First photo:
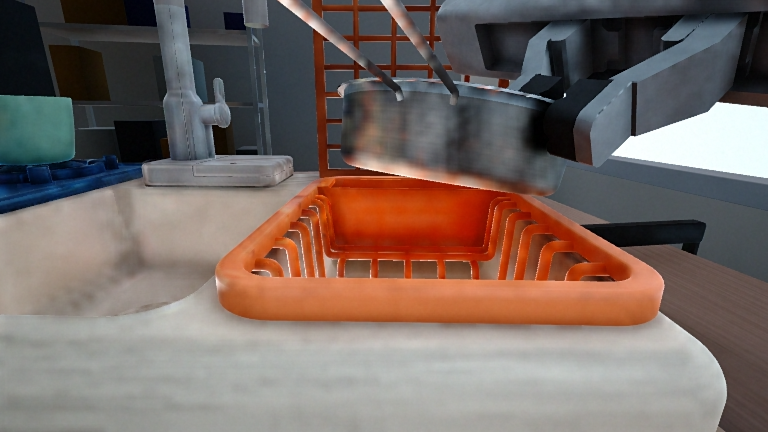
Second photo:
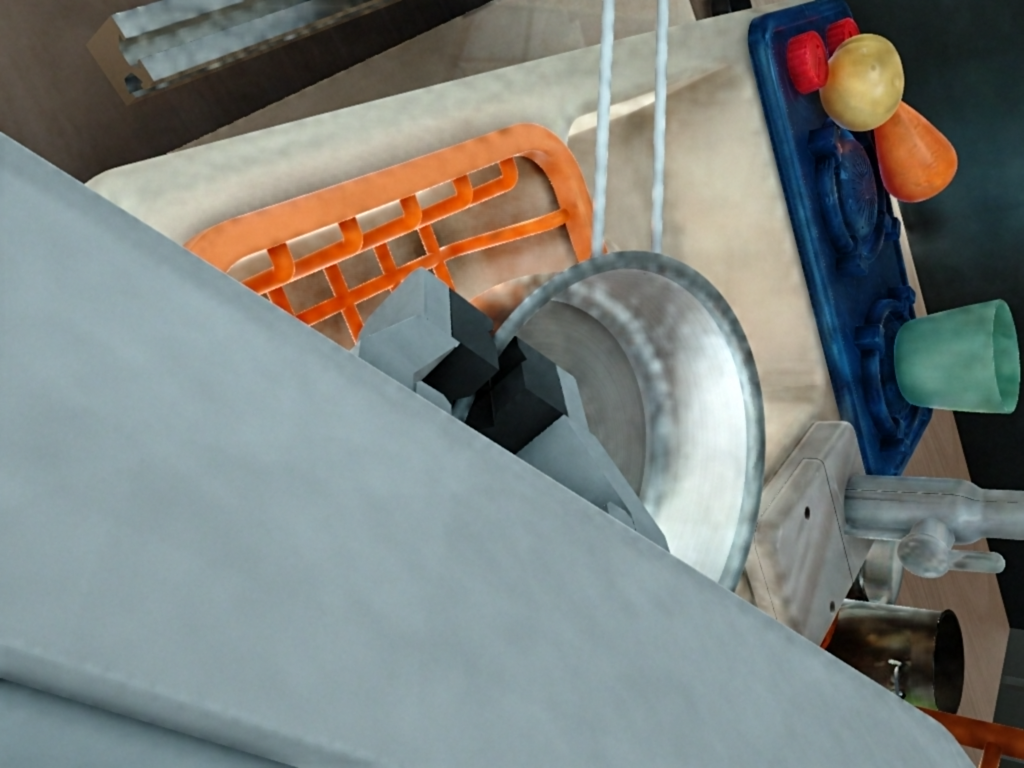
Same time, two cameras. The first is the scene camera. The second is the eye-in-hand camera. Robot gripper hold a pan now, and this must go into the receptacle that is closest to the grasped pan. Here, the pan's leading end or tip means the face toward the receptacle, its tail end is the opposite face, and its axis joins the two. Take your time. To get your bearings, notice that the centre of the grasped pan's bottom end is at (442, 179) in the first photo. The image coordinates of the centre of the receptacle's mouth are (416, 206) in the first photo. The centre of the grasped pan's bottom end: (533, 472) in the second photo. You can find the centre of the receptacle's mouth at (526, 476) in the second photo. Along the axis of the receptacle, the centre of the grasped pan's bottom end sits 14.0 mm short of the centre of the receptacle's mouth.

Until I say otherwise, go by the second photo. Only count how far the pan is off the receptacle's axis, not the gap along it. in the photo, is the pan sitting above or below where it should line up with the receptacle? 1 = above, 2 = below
1
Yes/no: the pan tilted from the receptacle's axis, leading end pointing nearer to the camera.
No
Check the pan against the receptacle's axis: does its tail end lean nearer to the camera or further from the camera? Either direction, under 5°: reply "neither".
neither
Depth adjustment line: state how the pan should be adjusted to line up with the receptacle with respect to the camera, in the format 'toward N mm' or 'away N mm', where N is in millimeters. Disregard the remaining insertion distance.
away 13 mm
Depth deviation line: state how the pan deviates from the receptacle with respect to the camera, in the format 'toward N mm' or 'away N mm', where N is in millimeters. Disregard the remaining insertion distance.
toward 13 mm
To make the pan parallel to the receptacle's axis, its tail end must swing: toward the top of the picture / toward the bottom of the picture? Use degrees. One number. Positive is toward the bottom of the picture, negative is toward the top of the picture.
-11
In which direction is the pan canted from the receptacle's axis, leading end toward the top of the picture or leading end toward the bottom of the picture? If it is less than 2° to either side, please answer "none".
Up
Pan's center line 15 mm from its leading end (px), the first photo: (449, 143)
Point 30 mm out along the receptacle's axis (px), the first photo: (418, 139)
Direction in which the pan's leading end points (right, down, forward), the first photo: [-0.15, 0.98, 0.16]
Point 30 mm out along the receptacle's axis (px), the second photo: (623, 479)
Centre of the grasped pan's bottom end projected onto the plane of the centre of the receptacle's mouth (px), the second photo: (490, 471)
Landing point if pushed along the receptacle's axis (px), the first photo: (441, 210)
